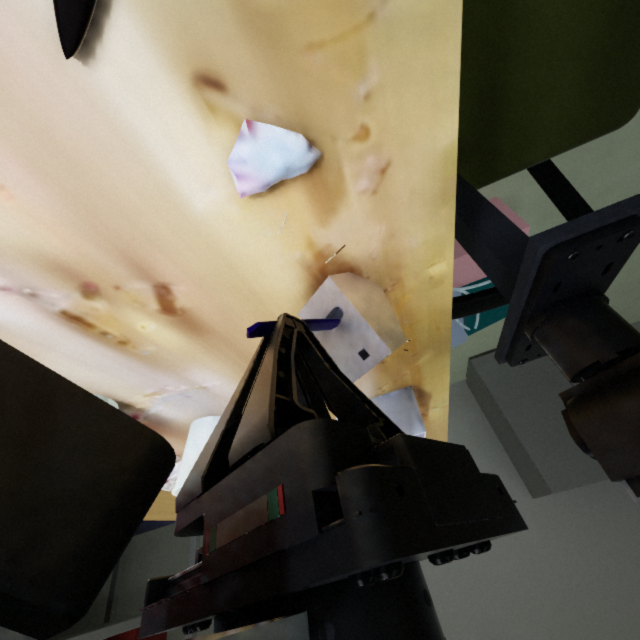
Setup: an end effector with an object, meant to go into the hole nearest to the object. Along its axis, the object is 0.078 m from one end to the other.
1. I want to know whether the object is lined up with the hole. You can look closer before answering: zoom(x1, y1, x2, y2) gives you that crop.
zoom(280, 260, 380, 360)
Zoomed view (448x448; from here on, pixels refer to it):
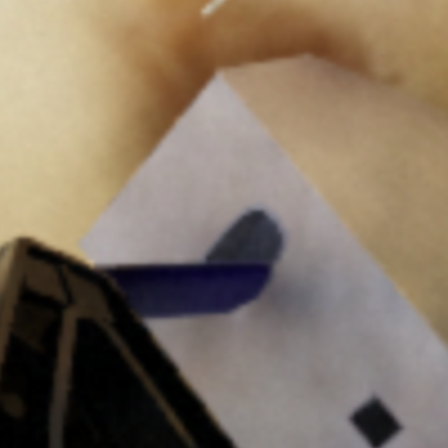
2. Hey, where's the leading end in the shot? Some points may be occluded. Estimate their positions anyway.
(256, 286)
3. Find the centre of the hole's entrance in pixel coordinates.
(241, 256)
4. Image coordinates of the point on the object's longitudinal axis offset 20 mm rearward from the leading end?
(182, 291)
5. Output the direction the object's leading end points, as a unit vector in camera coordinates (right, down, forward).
[0.56, -0.02, 0.83]
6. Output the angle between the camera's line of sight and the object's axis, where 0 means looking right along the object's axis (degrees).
30.6
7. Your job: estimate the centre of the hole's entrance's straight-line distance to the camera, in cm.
19.7 cm
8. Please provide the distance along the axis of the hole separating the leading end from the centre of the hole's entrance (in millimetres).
0.2
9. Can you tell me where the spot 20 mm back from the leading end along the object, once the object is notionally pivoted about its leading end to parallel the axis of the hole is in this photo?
(179, 319)
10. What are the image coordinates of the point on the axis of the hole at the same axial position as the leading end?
(240, 256)
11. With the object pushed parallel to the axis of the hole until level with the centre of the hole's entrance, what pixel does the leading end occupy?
(257, 286)
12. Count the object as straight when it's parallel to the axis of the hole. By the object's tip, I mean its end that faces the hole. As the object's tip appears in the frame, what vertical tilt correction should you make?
Tip tilted up
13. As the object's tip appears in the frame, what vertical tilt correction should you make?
Tip tilted up
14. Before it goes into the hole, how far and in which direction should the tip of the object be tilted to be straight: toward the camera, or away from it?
5.8° toward the camera
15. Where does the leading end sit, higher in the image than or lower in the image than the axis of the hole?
lower
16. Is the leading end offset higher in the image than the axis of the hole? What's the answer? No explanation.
no
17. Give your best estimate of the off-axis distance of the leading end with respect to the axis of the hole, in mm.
5.1
